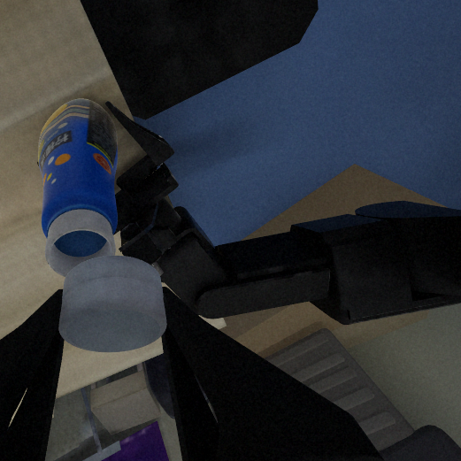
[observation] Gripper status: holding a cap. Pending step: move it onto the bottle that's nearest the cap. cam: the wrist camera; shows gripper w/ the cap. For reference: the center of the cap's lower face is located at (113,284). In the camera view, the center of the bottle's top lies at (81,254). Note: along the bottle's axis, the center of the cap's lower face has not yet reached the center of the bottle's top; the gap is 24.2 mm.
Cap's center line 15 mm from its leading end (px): (113,319)
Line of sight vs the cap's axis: 59°
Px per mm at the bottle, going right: 2.0
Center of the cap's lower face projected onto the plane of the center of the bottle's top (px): (107,246)
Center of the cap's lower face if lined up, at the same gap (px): (82,293)

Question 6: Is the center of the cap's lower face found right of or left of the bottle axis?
Right

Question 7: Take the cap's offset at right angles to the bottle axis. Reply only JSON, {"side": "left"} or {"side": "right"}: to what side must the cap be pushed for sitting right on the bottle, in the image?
{"side": "left"}

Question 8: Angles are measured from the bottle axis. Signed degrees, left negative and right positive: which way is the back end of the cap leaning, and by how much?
-6°

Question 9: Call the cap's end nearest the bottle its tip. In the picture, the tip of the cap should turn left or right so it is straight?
left

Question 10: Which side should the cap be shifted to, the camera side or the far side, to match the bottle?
The far side, 3 mm.

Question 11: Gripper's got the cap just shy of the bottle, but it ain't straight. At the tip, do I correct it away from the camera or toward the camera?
Away

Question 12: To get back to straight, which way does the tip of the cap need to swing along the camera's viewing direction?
Away from the camera
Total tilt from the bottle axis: 12°
